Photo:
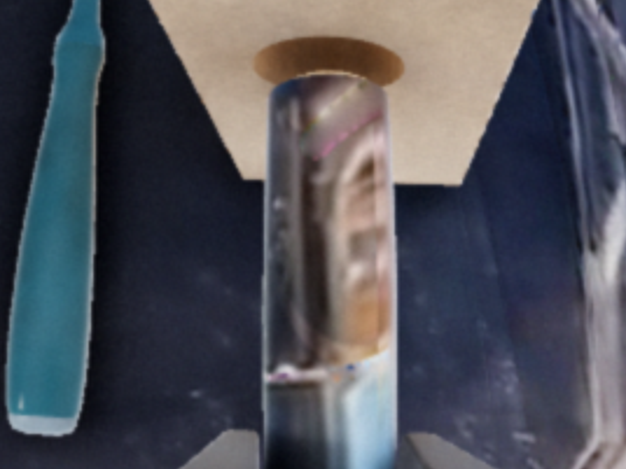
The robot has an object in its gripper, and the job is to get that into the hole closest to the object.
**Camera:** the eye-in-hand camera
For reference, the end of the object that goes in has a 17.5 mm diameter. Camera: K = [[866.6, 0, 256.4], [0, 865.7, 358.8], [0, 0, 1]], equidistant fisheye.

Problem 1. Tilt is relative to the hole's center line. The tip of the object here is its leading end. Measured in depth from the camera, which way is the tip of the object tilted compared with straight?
Away from the camera

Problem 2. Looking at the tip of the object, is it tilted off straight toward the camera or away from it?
Away

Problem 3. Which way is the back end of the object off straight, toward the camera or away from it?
Toward the camera, by 6.0°.

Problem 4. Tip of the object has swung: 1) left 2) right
1

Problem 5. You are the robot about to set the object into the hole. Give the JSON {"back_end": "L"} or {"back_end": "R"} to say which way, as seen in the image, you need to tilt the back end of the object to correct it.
{"back_end": "L"}

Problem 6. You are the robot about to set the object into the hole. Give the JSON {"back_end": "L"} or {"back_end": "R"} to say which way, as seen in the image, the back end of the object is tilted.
{"back_end": "R"}
